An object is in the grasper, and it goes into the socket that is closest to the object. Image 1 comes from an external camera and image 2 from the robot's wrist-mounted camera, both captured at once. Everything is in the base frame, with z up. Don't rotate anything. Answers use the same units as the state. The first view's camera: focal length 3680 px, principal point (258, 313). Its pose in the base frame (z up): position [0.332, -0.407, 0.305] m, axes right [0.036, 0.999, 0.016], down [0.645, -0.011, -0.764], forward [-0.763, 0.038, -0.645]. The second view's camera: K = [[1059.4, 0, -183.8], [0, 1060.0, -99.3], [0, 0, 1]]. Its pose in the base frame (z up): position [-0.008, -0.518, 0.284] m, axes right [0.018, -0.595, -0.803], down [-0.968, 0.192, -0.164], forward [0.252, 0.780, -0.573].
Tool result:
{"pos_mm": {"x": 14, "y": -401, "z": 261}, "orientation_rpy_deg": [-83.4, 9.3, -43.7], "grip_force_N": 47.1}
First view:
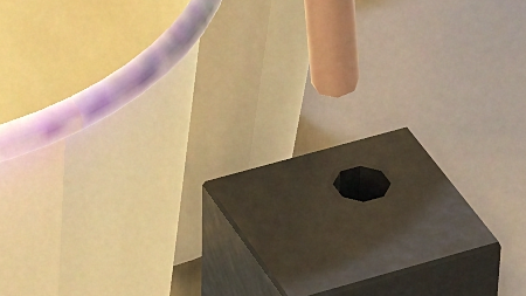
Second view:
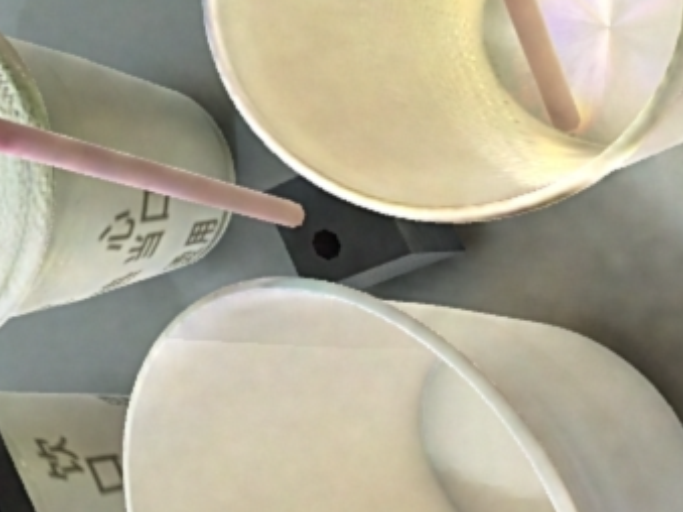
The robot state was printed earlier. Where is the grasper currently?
{"x": 14, "y": -401, "z": 261}
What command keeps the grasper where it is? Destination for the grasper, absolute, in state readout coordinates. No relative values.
{"x": 14, "y": -401, "z": 261}
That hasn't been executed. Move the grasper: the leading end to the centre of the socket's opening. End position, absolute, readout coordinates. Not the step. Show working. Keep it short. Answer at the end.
Now at {"x": 14, "y": -401, "z": 261}
Move by {"x": -7, "y": 4, "z": -21}
x: 14 - 7 = 7
y: -401 + 4 = -397
z: 261 - 21 = 240
Final answer: {"x": 7, "y": -397, "z": 240}
